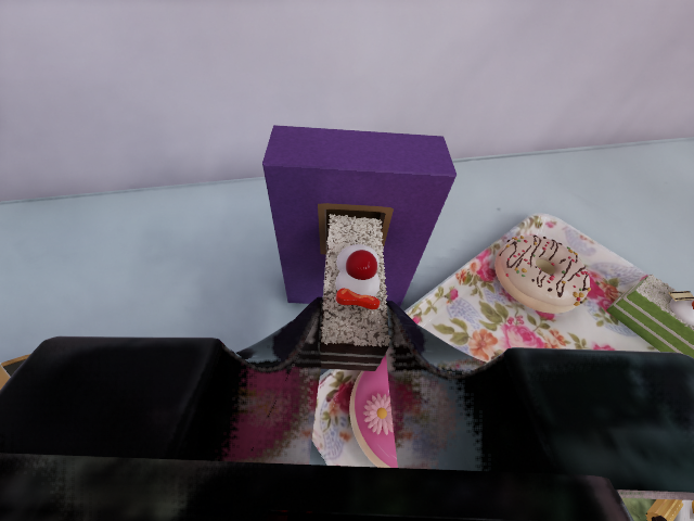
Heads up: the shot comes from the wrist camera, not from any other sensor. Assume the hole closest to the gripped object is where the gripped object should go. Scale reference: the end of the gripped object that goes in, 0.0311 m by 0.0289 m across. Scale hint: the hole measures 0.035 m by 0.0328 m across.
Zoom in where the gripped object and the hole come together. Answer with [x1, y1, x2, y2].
[210, 160, 440, 390]
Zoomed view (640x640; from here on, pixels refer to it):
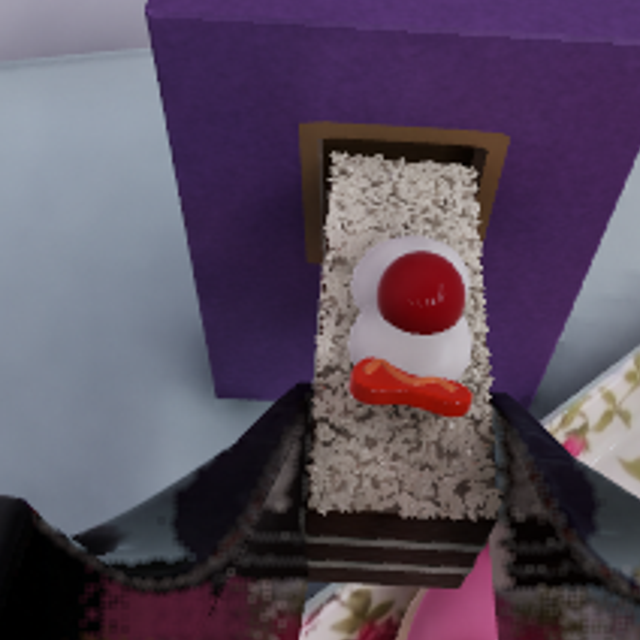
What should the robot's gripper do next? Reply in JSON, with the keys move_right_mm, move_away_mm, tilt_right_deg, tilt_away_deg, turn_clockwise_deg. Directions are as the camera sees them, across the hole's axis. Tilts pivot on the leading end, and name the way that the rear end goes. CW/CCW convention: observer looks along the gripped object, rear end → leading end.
{"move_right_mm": 0.5, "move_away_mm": -0.1, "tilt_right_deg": 0, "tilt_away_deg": 1, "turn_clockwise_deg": -3}
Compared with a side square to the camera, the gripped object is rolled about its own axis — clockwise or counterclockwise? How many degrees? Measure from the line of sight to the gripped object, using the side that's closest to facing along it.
clockwise, 7°
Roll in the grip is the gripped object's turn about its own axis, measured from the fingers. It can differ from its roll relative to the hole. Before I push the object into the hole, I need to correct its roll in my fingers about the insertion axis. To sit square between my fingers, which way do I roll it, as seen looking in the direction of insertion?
Counterclockwise
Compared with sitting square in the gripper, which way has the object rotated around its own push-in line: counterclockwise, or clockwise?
It has rotated clockwise, by 7 degrees.
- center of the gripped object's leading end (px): (394, 208)
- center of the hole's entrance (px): (396, 203)
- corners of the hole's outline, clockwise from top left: (318, 136), (489, 145), (463, 259), (317, 253)
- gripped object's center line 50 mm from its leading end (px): (394, 423)
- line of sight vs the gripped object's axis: 46°
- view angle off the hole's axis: 47°
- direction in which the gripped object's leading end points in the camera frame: [0.01, -0.78, 0.62]
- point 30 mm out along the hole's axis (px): (397, 322)
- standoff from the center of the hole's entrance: 0.001 m
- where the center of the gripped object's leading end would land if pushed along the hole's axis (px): (394, 203)
